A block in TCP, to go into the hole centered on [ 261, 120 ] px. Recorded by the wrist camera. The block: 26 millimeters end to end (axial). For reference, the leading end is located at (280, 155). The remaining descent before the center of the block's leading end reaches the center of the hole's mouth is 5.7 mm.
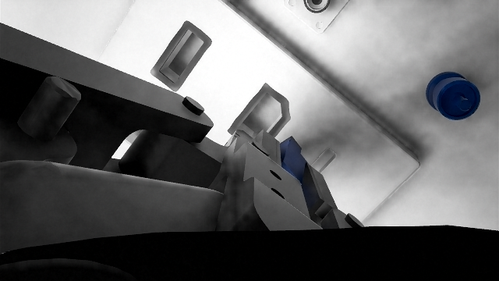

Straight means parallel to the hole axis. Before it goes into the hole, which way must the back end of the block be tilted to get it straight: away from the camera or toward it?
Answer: The back end must be tilted 7° toward the camera.
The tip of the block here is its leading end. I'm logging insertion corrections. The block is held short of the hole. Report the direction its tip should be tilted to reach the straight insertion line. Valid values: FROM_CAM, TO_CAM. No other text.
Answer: FROM_CAM
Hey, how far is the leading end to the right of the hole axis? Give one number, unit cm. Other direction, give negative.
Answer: 1.09
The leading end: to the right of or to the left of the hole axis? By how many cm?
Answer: Right, 1.09 cm
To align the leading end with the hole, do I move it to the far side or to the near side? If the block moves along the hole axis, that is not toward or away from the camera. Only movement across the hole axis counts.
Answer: Near side
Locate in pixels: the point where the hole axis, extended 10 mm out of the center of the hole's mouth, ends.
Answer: (257, 127)
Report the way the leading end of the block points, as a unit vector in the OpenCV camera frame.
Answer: [0.20, -0.40, 0.89]
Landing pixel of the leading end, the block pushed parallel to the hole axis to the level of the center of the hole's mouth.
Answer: (281, 150)
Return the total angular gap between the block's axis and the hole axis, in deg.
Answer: 7°
